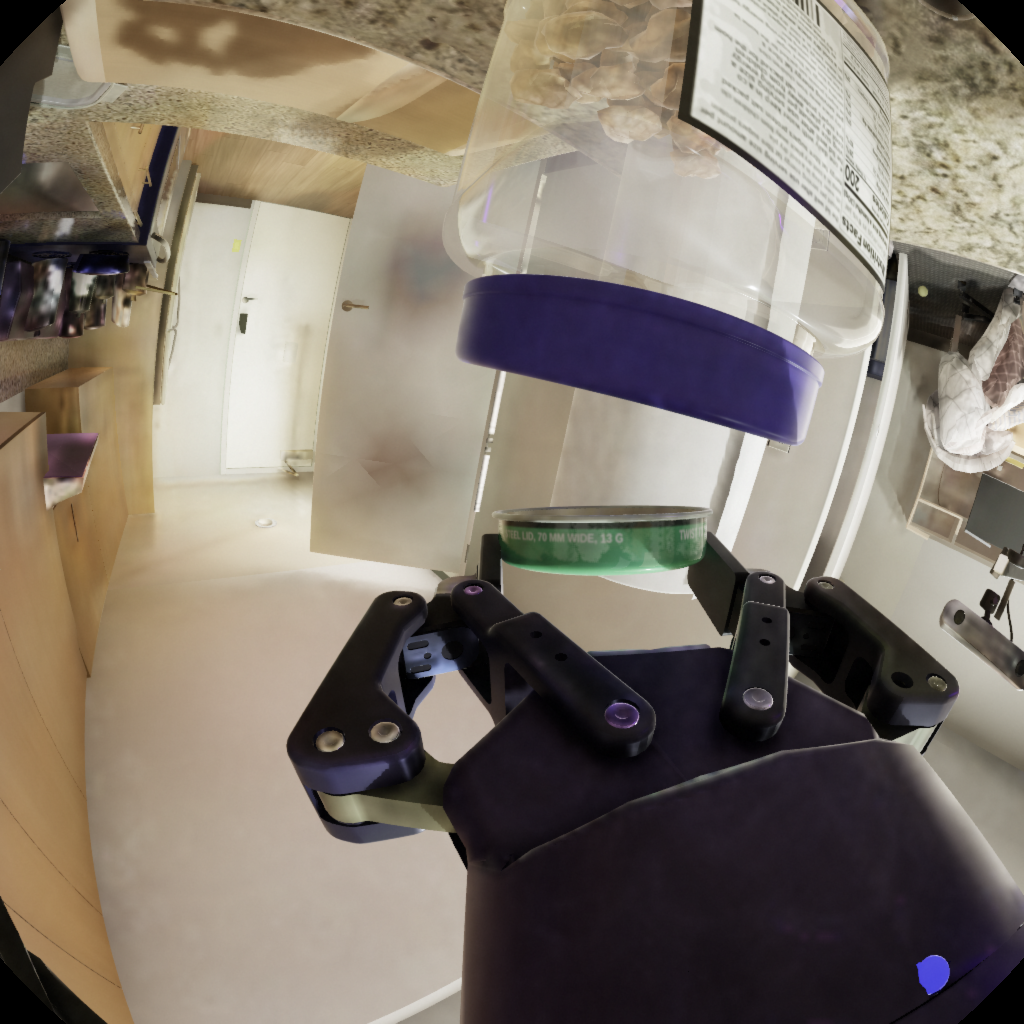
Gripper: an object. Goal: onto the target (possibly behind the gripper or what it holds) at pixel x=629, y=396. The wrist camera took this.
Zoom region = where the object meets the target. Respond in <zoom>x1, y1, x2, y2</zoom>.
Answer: <zoom>210, 150, 820, 760</zoom>
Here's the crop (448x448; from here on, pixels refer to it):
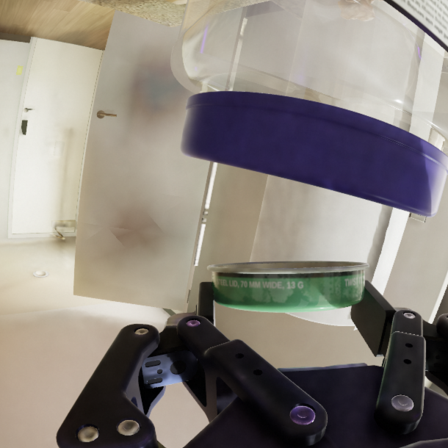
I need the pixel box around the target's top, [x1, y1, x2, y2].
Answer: [181, 154, 432, 218]
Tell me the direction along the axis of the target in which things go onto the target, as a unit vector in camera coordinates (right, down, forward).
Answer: [0.20, -0.93, -0.31]
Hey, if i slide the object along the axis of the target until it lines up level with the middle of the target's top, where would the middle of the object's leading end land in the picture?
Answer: (308,181)
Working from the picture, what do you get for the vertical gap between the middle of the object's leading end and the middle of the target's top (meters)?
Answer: 0.0388 m
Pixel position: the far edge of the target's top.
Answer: (308,179)
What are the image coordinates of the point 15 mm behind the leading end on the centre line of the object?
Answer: (288,296)
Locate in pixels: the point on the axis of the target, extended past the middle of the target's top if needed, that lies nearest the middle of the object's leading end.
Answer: (287,263)
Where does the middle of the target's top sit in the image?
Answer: (308,181)
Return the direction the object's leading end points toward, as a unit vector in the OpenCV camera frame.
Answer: [-0.02, -1.00, -0.04]
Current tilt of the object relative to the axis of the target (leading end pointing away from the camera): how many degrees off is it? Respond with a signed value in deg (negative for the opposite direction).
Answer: 13
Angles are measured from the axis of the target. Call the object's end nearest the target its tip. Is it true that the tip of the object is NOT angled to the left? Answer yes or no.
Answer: no
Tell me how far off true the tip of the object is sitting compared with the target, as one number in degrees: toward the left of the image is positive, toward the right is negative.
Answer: 16°
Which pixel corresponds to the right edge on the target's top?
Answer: (425,215)
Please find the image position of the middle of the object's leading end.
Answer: (288,263)
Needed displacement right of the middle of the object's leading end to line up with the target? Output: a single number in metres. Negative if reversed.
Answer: -0.0003
